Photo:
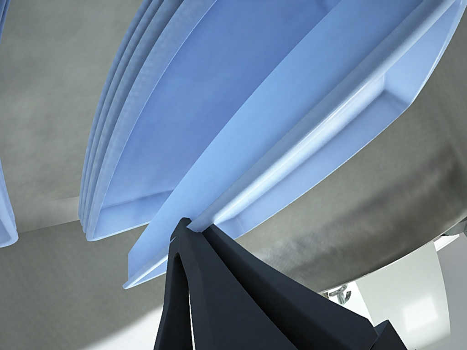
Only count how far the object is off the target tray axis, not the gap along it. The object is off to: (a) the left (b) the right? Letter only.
b

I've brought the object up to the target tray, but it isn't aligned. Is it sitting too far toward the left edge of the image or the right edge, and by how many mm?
The right edge, 18.4 mm

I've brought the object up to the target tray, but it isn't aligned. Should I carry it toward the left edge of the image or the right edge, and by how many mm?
The left edge, 18.4 mm

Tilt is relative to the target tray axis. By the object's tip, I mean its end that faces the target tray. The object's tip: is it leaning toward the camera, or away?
away

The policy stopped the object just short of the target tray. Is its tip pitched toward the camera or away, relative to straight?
Its tip is pitched away from the camera.

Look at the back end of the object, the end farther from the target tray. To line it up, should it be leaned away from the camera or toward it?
Away

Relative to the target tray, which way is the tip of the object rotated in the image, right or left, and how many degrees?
Left, 3 degrees
